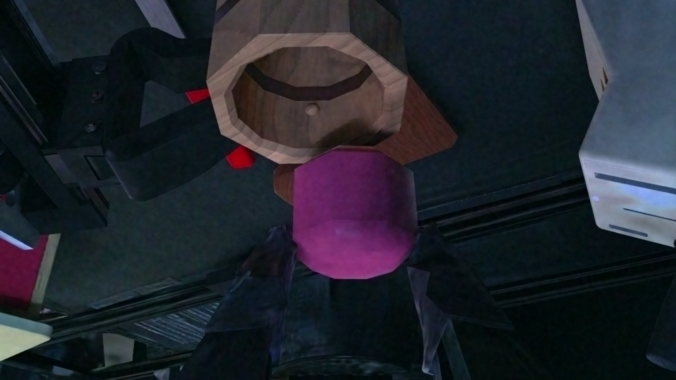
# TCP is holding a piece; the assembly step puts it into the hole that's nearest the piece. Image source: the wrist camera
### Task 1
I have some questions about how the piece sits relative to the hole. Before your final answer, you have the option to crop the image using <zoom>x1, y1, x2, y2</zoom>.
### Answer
<zoom>140, 0, 490, 350</zoom>
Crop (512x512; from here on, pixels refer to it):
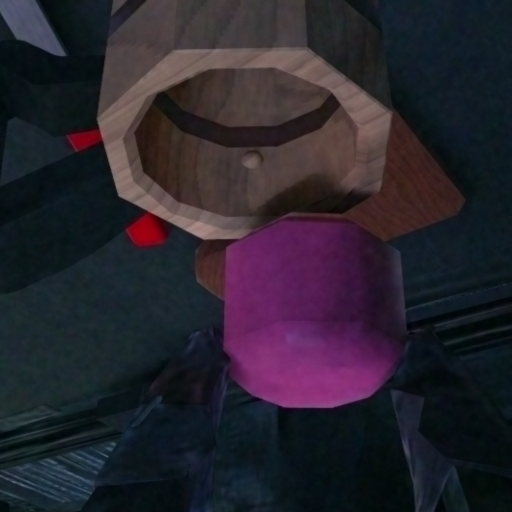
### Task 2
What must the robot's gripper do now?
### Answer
Swing the piece's tail end 5° toward the camera, pivoting on its leading end. Move the piece 9.3 mm left and 15.7 mm toward the camera. Then guide it straight in.
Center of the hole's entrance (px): [248, 156]
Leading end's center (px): [309, 242]
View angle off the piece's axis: 60°
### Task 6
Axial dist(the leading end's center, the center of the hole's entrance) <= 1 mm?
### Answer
No
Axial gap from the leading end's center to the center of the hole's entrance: 5.2 mm
